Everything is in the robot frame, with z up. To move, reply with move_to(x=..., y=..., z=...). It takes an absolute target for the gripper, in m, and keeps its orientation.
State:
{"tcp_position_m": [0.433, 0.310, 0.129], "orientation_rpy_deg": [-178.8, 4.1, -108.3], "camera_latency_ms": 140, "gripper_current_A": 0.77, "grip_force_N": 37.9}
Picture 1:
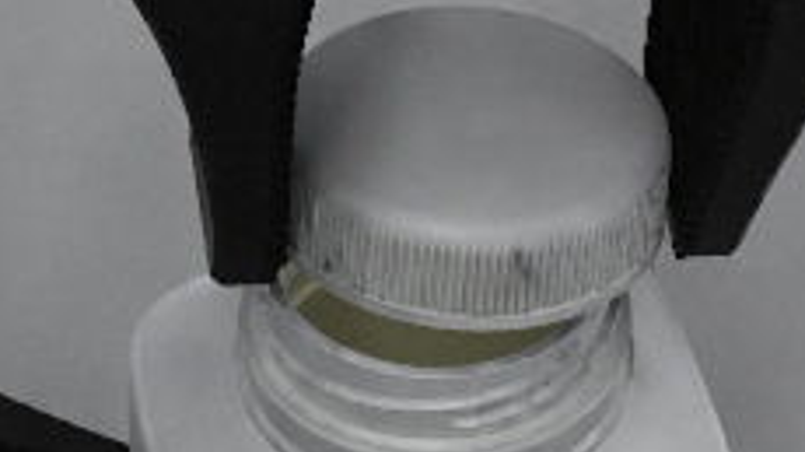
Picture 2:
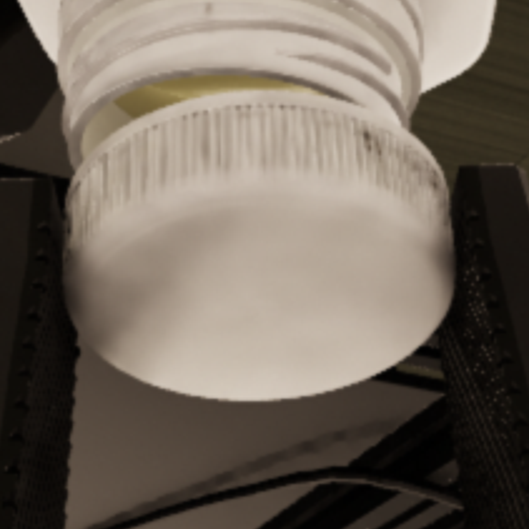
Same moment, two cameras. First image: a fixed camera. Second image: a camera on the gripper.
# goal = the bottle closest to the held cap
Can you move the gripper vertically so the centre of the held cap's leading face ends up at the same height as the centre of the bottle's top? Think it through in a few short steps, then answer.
Now at [0.433, 0.310, 0.129]
Move by [0.000, 0.000, -0.006]
x: 0.433 + 0.000 = 0.433
y: 0.310 + 0.000 = 0.310
z: 0.129 - 0.006 = 0.123
=> move_to(x=0.433, y=0.310, z=0.123)

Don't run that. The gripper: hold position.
move_to(x=0.433, y=0.310, z=0.129)

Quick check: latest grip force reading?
37.9 N
